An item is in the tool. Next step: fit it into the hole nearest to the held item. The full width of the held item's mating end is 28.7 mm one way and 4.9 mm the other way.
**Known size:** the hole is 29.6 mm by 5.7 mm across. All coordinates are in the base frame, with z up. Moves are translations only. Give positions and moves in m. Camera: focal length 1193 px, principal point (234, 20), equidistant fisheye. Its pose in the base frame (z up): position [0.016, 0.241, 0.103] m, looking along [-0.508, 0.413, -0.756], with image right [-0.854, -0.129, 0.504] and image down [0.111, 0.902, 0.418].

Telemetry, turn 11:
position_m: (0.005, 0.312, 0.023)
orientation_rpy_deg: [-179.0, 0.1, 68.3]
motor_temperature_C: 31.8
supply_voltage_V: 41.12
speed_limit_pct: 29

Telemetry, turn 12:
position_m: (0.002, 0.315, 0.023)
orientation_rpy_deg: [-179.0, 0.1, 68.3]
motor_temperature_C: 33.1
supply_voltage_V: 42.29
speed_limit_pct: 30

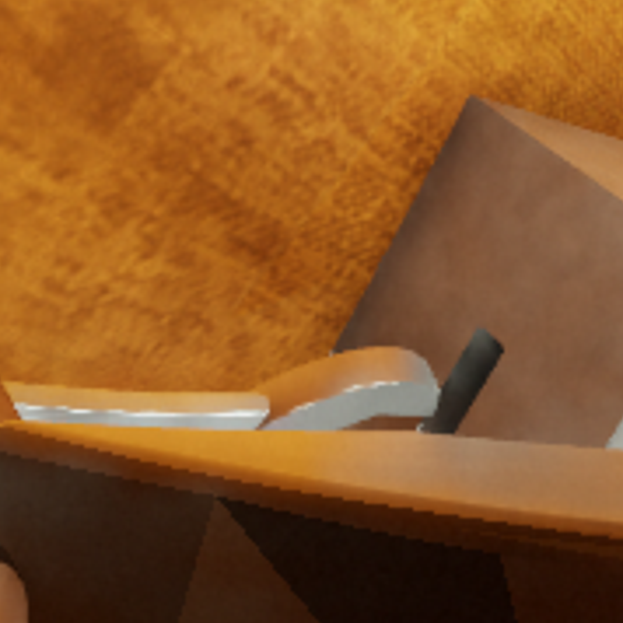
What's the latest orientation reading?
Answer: [-179.0, 0.1, 68.3]
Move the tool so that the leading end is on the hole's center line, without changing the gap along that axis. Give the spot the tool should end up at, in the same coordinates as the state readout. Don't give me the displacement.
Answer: (0.003, 0.317, 0.020)
